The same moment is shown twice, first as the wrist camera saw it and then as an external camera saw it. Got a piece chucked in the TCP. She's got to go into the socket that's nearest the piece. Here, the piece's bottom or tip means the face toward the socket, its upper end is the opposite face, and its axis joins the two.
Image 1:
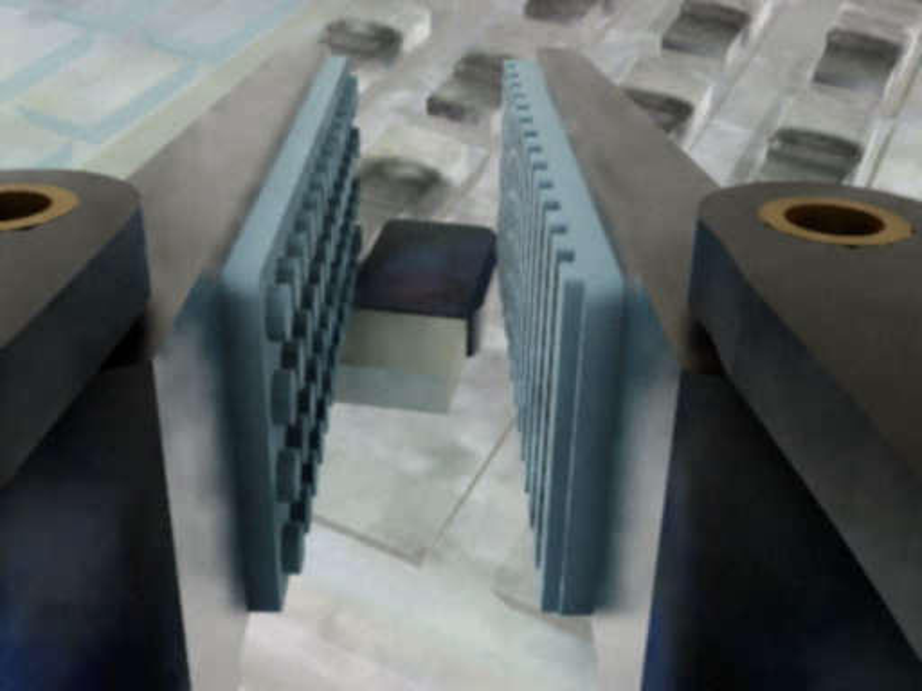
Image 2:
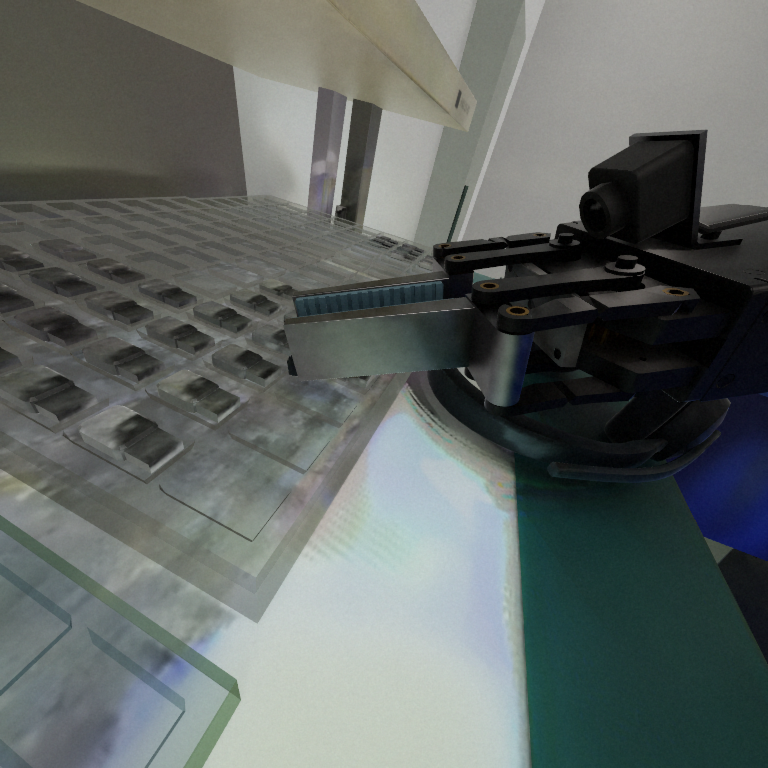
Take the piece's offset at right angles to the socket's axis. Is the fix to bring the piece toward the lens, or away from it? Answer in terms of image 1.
Away from the lens, 1.7 mm.

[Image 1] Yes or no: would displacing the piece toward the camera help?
No

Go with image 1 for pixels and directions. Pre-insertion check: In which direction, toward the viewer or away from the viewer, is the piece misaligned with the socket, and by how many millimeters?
Toward the viewer, 1.7 mm

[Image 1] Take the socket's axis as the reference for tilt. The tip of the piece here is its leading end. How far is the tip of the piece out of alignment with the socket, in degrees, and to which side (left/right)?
2 degrees, left

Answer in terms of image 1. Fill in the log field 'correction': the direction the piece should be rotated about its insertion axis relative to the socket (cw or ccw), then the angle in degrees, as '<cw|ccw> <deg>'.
cw 17

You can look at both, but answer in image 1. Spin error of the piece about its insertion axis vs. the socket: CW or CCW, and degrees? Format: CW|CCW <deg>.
CCW 17

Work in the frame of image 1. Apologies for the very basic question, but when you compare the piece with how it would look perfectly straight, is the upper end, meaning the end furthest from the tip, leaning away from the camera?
Yes

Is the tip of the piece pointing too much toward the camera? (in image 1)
Yes

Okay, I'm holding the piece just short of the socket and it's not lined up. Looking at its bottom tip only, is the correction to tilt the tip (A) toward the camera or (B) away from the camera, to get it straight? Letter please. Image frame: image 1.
B
